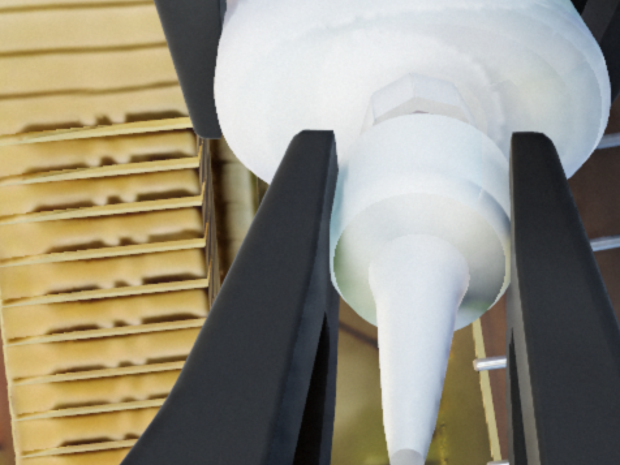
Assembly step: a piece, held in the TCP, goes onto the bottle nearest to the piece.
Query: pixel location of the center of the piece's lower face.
[424, 193]
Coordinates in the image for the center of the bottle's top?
[422, 152]
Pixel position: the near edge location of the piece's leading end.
[405, 114]
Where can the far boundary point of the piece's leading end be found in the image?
[441, 267]
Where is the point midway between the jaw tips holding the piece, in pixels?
[423, 168]
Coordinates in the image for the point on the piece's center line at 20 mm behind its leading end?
[415, 328]
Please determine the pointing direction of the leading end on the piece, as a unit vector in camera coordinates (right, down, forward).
[0.00, -0.42, 0.91]
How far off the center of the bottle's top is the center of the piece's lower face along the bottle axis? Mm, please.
19.6 mm
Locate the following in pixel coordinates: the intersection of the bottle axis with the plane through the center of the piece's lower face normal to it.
[439, 230]
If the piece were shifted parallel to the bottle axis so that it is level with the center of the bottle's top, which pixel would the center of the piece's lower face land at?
[409, 119]
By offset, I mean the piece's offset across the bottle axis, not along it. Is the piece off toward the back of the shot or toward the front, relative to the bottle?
Toward the front
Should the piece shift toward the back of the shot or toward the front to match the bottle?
Toward the back
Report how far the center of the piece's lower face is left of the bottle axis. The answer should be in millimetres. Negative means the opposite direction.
0.7
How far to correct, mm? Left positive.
-0.7 mm
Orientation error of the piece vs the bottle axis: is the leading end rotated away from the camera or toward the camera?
toward
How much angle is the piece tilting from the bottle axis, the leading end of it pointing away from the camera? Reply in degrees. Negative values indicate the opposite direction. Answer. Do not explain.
-8
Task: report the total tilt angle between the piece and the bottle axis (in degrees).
11
